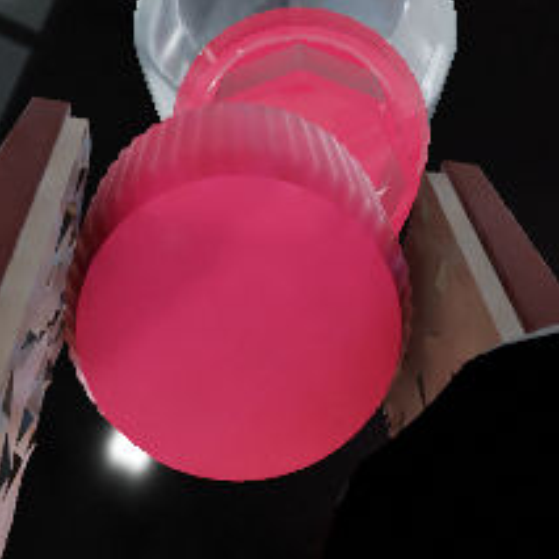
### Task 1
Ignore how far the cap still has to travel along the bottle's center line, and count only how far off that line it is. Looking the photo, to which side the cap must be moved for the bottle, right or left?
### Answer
Right
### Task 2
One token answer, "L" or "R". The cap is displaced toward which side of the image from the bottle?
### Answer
L
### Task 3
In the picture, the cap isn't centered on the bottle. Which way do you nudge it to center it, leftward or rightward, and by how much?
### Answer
Rightward, 7 mm
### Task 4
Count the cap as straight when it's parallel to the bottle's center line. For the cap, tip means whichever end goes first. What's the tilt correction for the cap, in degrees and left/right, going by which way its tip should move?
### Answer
4° right
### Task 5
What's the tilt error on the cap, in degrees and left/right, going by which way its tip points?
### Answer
4° left
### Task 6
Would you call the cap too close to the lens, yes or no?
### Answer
No
